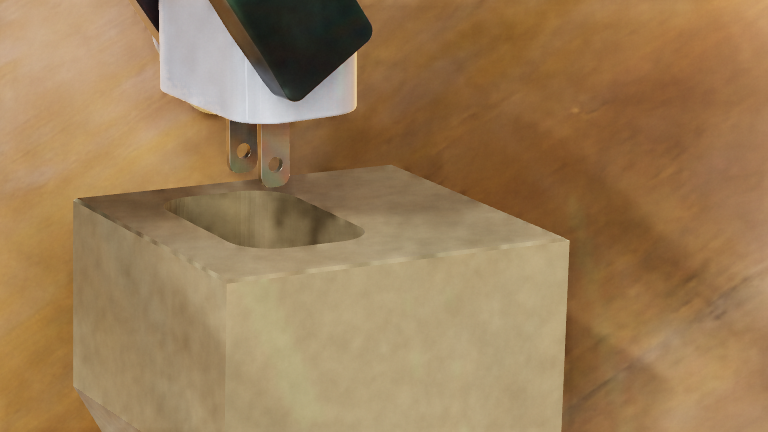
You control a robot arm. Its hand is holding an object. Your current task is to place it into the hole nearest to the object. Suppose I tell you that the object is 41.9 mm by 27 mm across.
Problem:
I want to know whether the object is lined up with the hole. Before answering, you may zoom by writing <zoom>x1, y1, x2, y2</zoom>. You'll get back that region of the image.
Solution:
<zoom>10, 0, 420, 410</zoom>
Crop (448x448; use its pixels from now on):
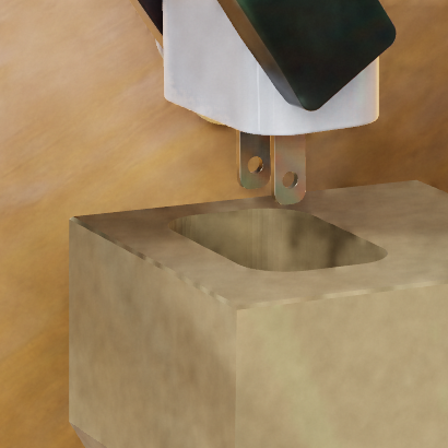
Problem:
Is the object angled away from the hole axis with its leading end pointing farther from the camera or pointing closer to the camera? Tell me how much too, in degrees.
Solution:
1.2 degrees farther
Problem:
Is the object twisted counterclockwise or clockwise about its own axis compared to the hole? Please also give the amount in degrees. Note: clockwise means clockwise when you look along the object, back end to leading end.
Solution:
1.7 degrees counterclockwise
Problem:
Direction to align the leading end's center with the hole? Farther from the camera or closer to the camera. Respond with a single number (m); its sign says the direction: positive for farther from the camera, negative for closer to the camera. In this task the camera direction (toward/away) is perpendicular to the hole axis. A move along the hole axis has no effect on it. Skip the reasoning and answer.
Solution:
-0.0006
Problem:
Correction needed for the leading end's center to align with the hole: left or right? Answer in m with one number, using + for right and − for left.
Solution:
0.0011
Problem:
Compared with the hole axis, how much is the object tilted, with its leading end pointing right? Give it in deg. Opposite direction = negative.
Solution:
1.5
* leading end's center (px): (271, 195)
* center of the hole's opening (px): (276, 238)
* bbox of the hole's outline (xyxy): [168, 208, 387, 271]
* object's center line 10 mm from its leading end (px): (270, 141)
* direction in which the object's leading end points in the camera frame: [0.00, 0.96, 0.27]
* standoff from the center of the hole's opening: 0.0078 m
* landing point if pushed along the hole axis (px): (270, 237)
